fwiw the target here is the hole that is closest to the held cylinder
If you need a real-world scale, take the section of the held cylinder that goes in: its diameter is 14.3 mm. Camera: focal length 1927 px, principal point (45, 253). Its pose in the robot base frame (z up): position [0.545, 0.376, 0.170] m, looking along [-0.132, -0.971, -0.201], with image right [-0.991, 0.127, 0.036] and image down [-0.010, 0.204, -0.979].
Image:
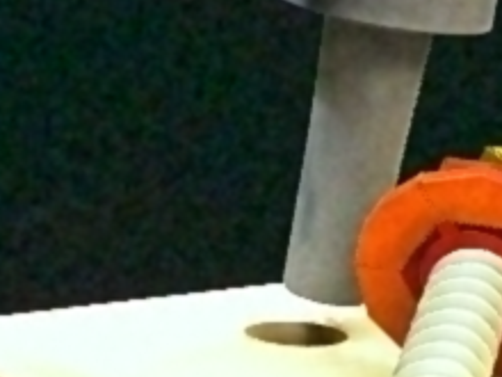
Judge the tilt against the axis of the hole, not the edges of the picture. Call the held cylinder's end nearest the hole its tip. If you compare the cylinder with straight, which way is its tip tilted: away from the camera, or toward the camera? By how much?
Away from the camera, 5 degrees
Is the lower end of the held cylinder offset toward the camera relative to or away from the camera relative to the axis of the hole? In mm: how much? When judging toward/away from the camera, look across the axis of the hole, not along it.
away, 3.9 mm
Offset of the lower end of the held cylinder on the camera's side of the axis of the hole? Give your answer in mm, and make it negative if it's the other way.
-3.9
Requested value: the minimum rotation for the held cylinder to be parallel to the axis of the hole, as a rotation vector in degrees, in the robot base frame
[6, 5, 0]
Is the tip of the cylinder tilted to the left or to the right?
The tip is tilted to the left.
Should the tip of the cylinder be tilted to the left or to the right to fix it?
The tip should be tilted to the right.
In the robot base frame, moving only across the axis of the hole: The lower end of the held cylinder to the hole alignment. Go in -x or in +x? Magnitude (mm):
+x, 5.2 mm
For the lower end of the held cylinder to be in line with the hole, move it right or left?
left
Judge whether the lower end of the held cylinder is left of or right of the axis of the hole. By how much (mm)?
right, 4.3 mm
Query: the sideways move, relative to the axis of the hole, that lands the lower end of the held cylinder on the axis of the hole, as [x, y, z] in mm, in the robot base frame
[5.2, 2.5, 0.0]
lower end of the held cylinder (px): (326, 292)
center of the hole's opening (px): (295, 333)
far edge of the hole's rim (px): (297, 321)
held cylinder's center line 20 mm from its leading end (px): (350, 170)
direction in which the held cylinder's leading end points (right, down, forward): [-0.14, 0.95, 0.29]
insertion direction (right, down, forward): [-0.04, 0.98, 0.20]
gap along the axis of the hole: 6.1 mm
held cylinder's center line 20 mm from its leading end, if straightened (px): (334, 166)
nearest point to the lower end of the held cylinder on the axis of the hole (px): (298, 295)
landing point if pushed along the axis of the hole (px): (324, 329)
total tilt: 8°
